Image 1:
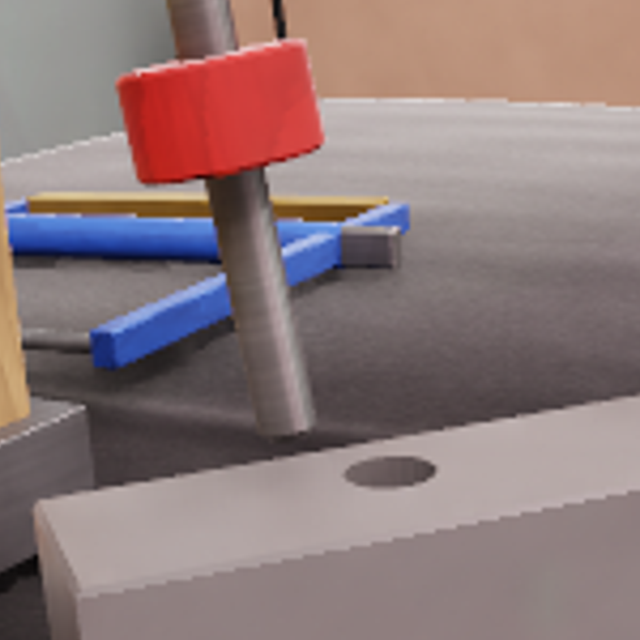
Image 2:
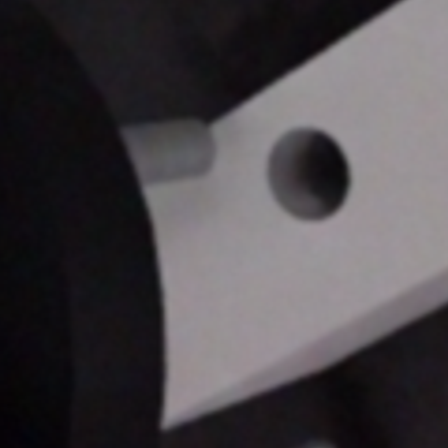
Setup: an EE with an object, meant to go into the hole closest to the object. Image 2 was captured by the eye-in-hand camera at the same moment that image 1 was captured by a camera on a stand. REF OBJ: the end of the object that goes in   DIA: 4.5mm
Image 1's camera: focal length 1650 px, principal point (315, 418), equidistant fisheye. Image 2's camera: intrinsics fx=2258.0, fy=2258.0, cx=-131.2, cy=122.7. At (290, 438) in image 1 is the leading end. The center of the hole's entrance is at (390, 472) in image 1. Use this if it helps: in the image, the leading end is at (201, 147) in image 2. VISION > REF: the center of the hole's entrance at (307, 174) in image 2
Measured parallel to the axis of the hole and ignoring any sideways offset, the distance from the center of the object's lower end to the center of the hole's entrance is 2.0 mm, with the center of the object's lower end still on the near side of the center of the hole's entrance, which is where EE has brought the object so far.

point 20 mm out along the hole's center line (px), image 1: (373, 203)
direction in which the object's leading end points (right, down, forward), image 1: [0.20, 0.95, 0.26]
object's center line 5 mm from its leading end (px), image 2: (155, 154)
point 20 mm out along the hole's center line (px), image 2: (149, 215)
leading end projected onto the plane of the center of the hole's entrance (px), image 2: (215, 144)
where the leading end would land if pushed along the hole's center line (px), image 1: (292, 463)

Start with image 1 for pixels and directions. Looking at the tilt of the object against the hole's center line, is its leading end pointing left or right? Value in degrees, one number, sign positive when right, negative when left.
+7

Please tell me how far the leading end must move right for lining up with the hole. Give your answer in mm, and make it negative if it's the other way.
+7

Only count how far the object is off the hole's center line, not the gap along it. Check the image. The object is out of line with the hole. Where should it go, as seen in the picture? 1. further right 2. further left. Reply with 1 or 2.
1

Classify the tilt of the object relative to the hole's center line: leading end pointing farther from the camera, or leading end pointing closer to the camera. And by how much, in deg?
closer, 3 degrees

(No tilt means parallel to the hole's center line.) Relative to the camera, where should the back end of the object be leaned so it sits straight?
Toward the camera

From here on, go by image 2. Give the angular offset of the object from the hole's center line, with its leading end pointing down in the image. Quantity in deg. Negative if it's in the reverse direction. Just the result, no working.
+3
